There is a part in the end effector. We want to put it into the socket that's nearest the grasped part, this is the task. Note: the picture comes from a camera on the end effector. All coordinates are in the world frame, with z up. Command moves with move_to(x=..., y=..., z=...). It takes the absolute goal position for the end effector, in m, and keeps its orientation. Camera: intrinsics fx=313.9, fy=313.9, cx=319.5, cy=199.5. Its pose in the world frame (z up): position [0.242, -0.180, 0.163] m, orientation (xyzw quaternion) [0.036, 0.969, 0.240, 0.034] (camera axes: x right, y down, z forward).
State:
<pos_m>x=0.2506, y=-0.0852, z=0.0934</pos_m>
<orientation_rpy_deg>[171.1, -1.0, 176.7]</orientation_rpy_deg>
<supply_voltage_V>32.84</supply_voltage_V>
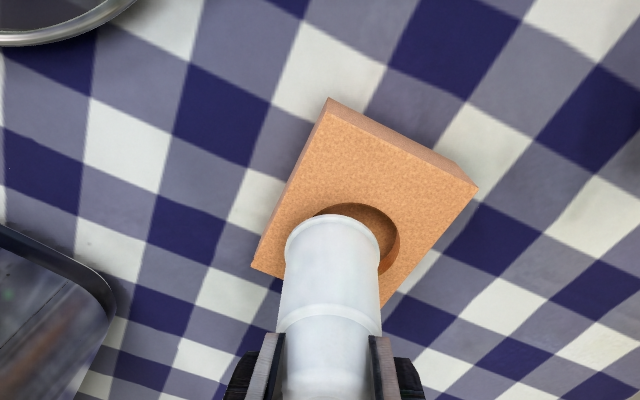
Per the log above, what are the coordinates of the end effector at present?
x=0.2506, y=-0.0852, z=0.0934
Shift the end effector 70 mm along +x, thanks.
move_to(x=0.3206, y=-0.0852, z=0.0934)
